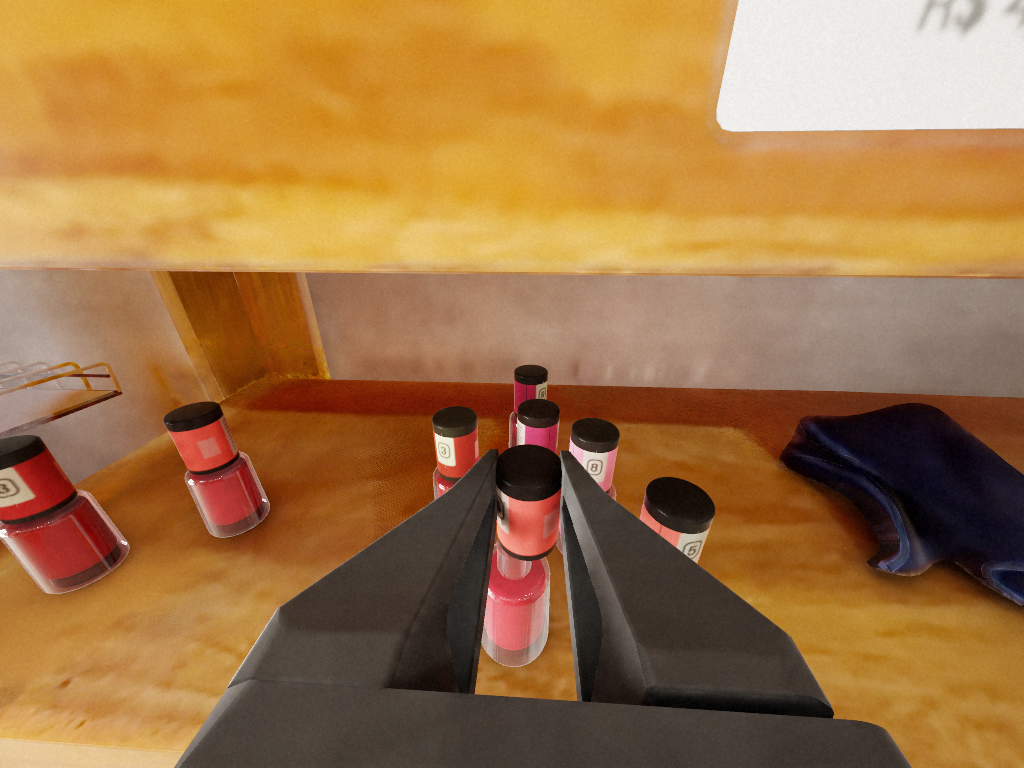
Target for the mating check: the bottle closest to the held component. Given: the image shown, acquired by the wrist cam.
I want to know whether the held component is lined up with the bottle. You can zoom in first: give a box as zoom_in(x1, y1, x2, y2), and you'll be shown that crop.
zoom_in(490, 460, 640, 610)
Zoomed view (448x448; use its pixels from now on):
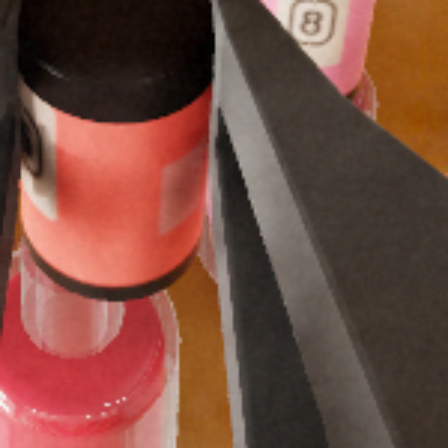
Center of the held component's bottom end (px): [111, 220]
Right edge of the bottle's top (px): [126, 248]
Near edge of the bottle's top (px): [70, 294]
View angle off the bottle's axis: 39.7°
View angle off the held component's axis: 40.5°
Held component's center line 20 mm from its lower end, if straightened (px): [115, 92]
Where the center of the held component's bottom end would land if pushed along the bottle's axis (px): [110, 250]
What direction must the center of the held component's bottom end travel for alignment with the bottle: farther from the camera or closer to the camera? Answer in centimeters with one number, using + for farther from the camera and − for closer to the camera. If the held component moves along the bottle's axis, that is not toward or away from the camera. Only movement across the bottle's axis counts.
0.0
